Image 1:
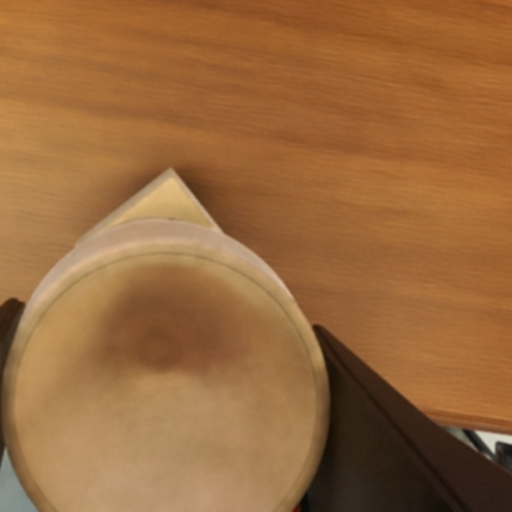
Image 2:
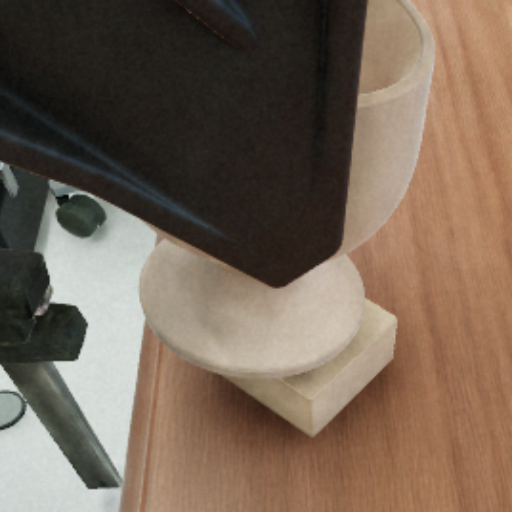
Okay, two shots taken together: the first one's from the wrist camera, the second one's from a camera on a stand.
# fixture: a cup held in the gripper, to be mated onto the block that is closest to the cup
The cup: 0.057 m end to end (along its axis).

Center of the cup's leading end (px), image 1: (154, 312)
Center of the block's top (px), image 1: (161, 265)
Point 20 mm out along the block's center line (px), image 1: (162, 292)
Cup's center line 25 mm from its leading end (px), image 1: (158, 344)
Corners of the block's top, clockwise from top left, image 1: (68, 255), (172, 174), (253, 276), (149, 355)
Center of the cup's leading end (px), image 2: (257, 298)
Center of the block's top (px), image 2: (303, 320)
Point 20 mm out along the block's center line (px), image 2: (299, 249)
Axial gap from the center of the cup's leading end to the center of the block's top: 6.7 mm
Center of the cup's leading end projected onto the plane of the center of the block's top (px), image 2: (260, 320)
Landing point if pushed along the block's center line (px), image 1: (154, 302)
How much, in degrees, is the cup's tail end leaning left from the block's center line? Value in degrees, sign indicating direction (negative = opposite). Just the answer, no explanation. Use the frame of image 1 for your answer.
-1
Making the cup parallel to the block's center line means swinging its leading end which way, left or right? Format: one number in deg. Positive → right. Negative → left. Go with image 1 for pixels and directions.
1
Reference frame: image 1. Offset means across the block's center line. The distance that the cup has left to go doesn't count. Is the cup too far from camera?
Yes
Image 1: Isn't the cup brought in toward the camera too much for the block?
No
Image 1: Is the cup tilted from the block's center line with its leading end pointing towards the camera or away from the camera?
Away
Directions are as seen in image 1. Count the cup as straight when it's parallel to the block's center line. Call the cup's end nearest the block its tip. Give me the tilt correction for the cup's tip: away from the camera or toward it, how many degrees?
Toward the camera, 5°
